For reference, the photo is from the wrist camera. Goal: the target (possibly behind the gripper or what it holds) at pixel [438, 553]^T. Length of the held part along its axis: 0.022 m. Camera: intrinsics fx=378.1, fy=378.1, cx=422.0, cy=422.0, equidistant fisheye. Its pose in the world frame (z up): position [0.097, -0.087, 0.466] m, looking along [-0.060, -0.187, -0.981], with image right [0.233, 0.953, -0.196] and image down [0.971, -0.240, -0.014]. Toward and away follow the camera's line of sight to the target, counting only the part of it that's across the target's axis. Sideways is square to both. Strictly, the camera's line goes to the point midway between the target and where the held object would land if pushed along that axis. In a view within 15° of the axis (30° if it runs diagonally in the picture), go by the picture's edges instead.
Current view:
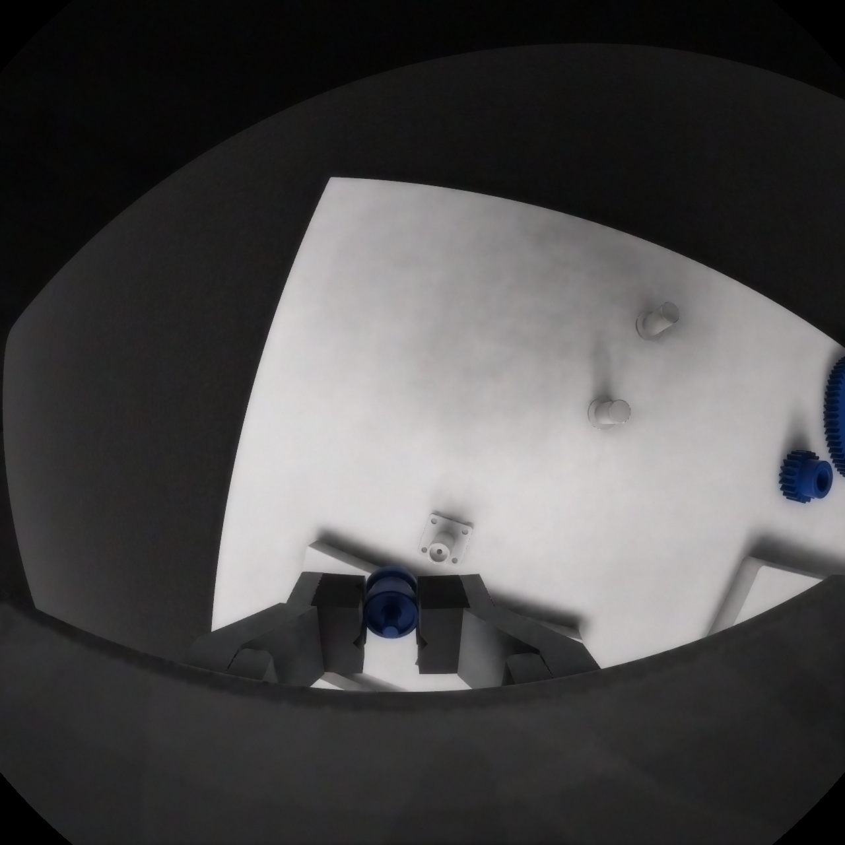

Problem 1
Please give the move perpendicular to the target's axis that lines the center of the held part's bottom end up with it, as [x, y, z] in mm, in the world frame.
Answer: [2.0, 7.0, 0.0]
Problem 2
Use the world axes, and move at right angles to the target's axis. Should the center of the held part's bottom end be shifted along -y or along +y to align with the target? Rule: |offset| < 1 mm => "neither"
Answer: +y
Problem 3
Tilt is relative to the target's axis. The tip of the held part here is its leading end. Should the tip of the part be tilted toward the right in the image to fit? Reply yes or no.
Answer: yes
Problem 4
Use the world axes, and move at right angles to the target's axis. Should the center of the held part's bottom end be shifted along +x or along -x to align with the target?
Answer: +x
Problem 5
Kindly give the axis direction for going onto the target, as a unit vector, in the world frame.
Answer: [0.00, 0.00, -1.00]
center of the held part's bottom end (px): [391, 589]
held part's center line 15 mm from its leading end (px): [391, 615]
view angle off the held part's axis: 25 degrees
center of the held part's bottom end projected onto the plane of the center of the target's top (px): [417, 551]
